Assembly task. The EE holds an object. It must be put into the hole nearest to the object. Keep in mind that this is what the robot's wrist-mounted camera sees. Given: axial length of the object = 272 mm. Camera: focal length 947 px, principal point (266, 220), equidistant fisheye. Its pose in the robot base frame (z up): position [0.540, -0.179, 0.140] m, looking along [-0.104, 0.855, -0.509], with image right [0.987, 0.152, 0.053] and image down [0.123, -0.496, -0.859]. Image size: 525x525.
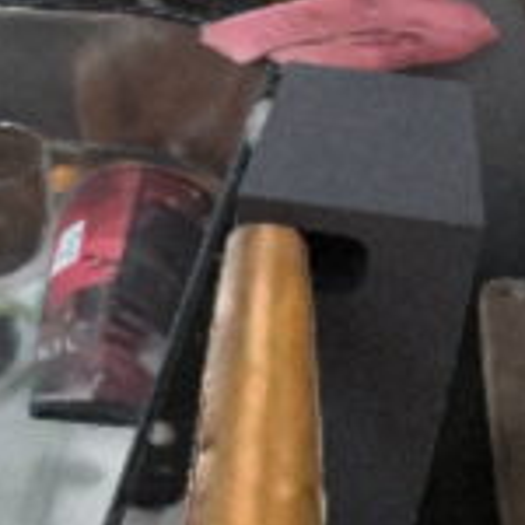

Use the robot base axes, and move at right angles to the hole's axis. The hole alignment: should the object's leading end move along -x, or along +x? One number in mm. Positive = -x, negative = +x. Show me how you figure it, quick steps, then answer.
Move right ≈ 7.4 mm, along [0.99, 0.00, -0.14]
Move to the far side ≈ 1.3 mm, along [-0.14, 0.00, -0.99]
x: 7.4 × 0.99 + 1.3 × -0.14 = 7.1 mm
=> -7.1

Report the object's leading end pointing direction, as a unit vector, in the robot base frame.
[-0.13, 0.99, 0.08]

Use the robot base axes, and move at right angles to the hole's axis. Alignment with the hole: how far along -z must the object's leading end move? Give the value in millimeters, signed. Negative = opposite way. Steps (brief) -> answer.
Move right ≈ 7.4 mm, along [0.99, 0.00, -0.14]
Move to the far side ≈ 1.3 mm, along [-0.14, 0.00, -0.99]
z: 7.4 × -0.14 + 1.3 × -0.99 = -2.3 mm
=> 2.3

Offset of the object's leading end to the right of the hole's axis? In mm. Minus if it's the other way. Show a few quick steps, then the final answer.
Leading end at (266, 246), hole at (316, 262)
Gap along the axis ≈ 1.2 mm
Pushed straight in, it lands at (267, 242)
Its miss has a component of 52.7 px left
Scale that way ≈ 7.14 px/mm
Offset = 52.7 / 7.14 = 7.4 mm
=> -7.4

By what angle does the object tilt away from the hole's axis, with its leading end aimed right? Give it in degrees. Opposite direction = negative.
-8

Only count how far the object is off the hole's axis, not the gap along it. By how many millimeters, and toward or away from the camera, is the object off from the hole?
1.3 mm toward the camera.

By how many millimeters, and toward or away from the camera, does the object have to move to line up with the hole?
1.3 mm away from the camera.

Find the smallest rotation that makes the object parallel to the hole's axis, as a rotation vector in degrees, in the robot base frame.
[-5, 0, -8]

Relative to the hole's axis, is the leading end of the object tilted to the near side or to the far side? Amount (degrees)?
Near side, 4°

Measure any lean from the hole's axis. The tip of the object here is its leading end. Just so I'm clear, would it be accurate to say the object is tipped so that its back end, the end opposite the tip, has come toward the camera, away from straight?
No
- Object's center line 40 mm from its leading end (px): (257, 471)
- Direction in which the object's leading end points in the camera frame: [0.02, -0.58, 0.82]
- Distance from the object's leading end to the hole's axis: 7.5 mm
